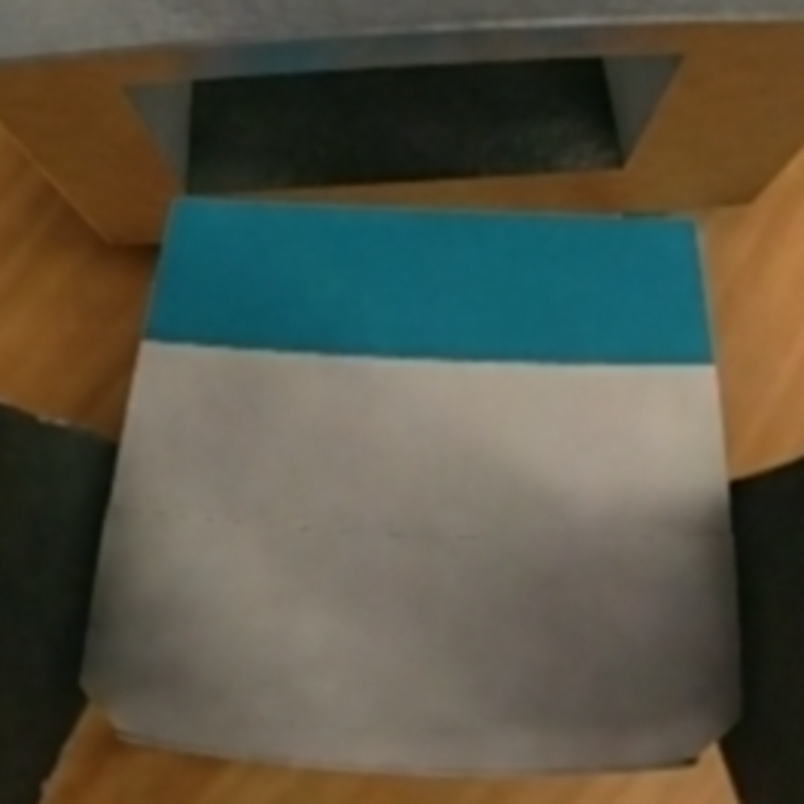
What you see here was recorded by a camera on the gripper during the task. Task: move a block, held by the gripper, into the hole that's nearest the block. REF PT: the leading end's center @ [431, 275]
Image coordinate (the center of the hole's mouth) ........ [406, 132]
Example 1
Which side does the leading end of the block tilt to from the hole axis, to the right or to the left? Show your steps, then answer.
Leading end at [431, 275]
50 mm back along its center line: [412, 662]
If it were straight, that would be at [458, 657]
The difference has a component of 44.6 px to the left
At about 8.58 px/mm, that's 44.6 / 8.58 = 5.2 mm
Its back end leans asin(5.2 / 50) = 6° that way, so its leading end points to the right
So: right

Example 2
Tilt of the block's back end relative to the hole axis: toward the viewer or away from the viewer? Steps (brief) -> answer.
If it were straight, the block would be seen about 73° from end-on
It's seen about 61° from end-on
Its back end leans 73 - 61 = 12° toward the viewer, so its leading end points away from the viewer
So: toward

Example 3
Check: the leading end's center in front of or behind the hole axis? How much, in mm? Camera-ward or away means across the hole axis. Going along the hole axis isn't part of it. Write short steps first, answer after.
Leading end at [431, 275], hole at [406, 132]
Gap along the axis ≈ 16.2 mm
Pushed straight in, it lands at [423, 164]
Its miss has a component of 33.2 px away from the viewer
Scale that way ≈ 3.14 px/mm
Offset = 33.2 / 3.14 = 10.6 mm
So: 10.6 mm behind

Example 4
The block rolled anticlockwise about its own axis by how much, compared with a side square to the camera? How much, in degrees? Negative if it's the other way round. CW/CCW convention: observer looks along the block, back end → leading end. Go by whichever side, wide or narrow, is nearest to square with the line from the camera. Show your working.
Across its leading end, its midline runs from [198, 262] to [664, 281]
Square to the camera, that would run from [198, 263] to [664, 281]
So it's rolled about 0°
So: 0

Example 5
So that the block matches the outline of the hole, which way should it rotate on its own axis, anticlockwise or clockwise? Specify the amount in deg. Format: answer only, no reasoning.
0 degrees

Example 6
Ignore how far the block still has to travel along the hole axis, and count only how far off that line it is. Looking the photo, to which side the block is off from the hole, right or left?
Right

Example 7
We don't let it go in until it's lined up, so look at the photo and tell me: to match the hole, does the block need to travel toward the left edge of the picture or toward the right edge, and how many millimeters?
Toward the left edge, 1.9 mm
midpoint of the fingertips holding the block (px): [422, 474]
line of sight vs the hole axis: 64 degrees
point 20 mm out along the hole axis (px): [416, 281]
